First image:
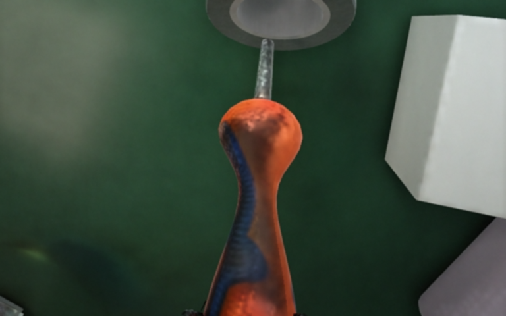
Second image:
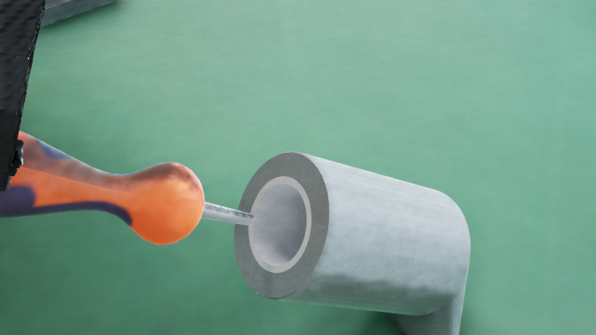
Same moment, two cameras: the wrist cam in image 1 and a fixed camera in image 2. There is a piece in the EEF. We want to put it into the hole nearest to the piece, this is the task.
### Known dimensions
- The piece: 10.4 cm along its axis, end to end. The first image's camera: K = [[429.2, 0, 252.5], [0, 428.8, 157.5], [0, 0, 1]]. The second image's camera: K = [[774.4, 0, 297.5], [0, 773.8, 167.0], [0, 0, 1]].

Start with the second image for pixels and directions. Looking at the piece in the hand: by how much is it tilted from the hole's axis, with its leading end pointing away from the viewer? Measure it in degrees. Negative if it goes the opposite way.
-1
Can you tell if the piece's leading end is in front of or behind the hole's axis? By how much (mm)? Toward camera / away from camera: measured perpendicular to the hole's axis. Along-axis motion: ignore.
Behind, 3.1 mm
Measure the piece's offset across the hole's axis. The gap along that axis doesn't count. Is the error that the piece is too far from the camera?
Yes
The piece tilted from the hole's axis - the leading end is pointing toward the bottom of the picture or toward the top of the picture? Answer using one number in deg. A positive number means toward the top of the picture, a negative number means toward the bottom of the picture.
1
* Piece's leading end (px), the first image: [267, 41]
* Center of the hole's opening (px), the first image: [279, 16]
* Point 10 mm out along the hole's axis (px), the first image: [277, 52]
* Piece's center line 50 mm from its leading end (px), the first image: [254, 241]
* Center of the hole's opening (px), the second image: [278, 223]
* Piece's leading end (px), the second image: [251, 220]
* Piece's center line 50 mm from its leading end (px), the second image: [61, 185]
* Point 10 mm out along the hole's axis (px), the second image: [247, 217]
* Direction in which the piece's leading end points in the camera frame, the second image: [0.76, 0.19, 0.63]
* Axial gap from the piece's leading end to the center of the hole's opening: 6.1 mm
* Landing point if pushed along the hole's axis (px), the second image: [270, 223]
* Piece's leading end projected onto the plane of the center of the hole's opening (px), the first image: [269, 19]
